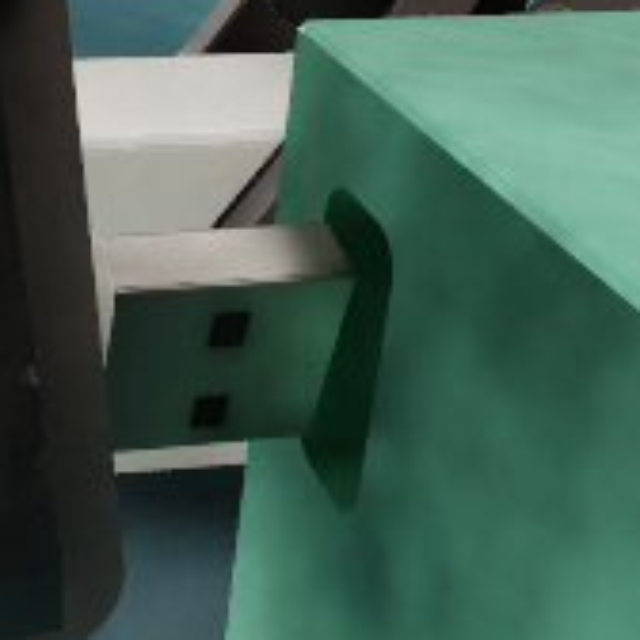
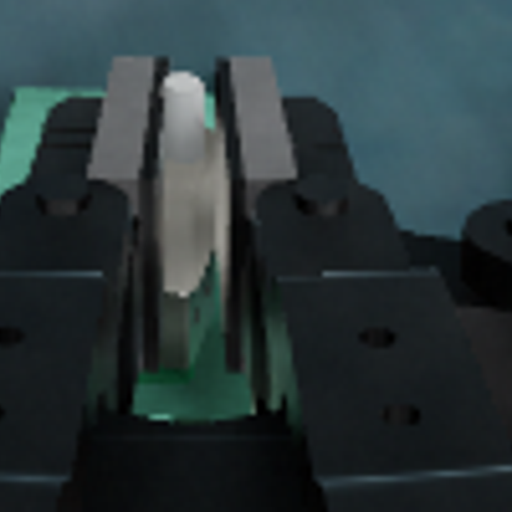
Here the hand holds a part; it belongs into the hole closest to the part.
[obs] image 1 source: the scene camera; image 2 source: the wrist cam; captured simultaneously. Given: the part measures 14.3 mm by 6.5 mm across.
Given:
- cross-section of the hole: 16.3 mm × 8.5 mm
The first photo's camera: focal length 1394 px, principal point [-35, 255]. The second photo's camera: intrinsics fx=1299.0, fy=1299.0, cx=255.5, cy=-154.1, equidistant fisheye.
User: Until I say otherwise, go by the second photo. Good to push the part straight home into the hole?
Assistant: No. Turn the part 15.4 deg counterclockwise, as seen from its rear end. Shift the part 2.8 mm left. Then guide it straight in.
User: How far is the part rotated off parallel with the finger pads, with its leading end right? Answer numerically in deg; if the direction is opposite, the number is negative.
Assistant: 0.1
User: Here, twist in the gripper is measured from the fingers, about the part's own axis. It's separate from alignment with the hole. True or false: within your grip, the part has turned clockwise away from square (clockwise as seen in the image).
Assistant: True
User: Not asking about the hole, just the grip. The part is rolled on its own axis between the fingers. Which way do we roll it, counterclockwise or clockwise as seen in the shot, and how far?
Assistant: Counterclockwise, 15.9°
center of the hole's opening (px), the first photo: [341, 351]
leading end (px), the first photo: [314, 332]
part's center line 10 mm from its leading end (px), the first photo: [131, 346]
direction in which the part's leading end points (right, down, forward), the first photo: [0.99, -0.07, 0.14]
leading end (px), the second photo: [184, 337]
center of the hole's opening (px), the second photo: [161, 340]
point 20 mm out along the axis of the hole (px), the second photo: [162, 211]
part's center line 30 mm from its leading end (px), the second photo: [182, 134]
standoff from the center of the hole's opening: 0.3 mm
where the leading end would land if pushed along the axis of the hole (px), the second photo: [184, 339]
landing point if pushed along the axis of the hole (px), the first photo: [320, 331]
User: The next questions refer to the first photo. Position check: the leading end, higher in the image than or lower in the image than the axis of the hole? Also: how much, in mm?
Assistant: higher, 1.1 mm
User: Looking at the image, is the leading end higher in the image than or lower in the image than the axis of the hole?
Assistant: higher
